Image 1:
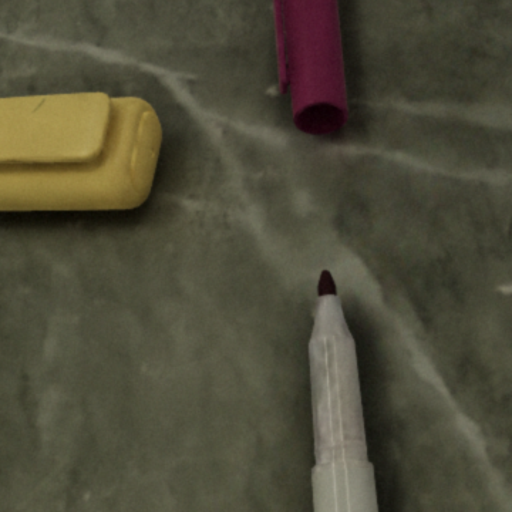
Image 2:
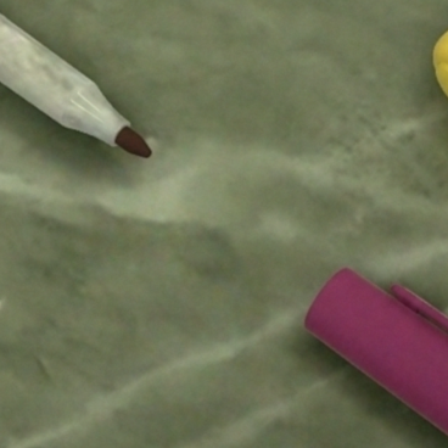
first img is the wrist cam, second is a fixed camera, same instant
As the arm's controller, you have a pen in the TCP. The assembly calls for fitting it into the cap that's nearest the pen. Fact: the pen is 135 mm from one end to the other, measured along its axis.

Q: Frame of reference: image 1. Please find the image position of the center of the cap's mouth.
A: [320, 119]
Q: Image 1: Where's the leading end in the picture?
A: [325, 270]
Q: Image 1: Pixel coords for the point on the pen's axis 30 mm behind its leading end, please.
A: [339, 436]
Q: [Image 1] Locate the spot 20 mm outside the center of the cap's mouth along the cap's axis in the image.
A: [329, 207]
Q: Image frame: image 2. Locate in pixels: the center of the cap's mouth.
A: [326, 297]
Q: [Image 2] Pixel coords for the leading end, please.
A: [150, 155]
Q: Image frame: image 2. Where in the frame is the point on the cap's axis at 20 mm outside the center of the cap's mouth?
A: [217, 219]
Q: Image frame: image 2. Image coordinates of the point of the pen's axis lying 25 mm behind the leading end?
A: [24, 65]
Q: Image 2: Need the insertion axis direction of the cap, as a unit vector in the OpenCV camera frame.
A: [0.76, 0.54, -0.36]
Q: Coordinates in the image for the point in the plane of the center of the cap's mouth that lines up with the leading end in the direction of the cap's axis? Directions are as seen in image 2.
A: [332, 284]
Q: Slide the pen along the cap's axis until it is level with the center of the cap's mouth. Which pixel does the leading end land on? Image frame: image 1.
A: [311, 114]
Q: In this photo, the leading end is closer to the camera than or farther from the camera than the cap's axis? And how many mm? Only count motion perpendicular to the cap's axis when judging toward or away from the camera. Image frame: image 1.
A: closer, 1.7 mm
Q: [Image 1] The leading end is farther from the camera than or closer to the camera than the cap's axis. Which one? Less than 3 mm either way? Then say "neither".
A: neither
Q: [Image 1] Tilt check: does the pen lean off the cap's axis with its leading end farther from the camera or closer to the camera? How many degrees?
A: 0 degrees
